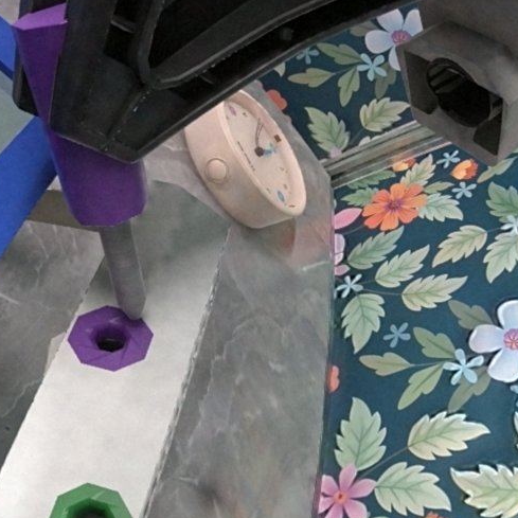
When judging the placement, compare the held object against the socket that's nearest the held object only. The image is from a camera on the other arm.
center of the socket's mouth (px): (110, 336)
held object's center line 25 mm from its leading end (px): (112, 219)
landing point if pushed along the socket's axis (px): (134, 328)
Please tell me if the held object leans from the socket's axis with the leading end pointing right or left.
right
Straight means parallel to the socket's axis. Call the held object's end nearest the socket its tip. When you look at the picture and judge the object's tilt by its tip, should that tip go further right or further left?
The tip should go further left.
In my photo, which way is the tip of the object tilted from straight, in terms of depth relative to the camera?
Toward the camera
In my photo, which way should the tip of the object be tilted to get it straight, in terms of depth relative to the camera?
Away from the camera
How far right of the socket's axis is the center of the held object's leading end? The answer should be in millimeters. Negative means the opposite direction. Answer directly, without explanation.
5.1
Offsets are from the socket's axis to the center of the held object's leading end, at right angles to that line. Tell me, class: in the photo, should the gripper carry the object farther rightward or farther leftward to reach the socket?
It should carry it farther leftward.
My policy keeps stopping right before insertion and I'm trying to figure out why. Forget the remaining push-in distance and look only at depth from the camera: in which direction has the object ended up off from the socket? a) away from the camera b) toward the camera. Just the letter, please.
a
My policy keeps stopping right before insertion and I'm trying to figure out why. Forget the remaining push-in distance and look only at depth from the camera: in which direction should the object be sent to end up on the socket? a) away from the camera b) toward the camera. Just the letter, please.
b
